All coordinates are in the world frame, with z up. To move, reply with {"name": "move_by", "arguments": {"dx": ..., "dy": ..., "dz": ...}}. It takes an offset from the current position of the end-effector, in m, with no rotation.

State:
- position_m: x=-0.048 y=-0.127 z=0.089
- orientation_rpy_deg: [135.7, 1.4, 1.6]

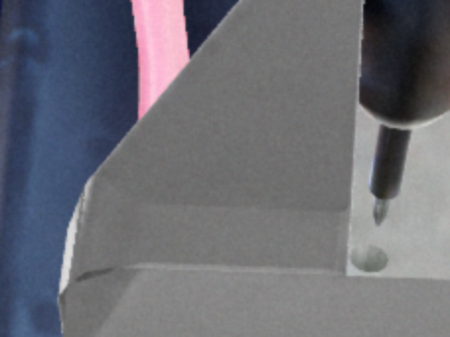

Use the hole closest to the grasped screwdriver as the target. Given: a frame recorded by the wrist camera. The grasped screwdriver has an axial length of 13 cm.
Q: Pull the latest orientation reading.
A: [135.7, 1.4, 1.6]
